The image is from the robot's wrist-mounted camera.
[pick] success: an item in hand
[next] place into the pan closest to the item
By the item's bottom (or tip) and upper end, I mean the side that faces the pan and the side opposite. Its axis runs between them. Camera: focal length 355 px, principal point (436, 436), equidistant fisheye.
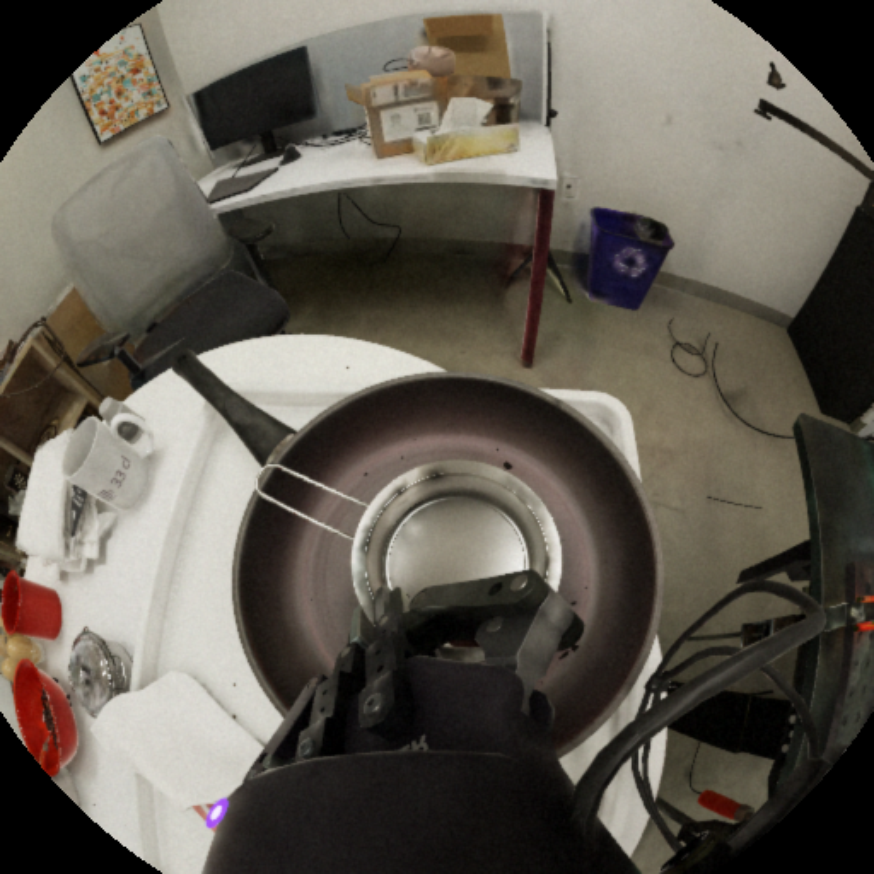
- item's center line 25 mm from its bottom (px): (456, 558)
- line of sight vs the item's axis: 7°
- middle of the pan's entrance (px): (438, 561)

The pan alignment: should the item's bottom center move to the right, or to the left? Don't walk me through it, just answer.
left
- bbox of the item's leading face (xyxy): [381, 493, 532, 639]
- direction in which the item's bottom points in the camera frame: [0.06, 0.46, 0.89]
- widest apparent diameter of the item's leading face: 151 px
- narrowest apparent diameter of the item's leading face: 146 px

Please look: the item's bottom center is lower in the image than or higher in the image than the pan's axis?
lower
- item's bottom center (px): (456, 564)
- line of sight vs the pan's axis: 11°
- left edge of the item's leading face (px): (381, 564)
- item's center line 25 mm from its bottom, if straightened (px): (454, 555)
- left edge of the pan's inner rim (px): (239, 552)
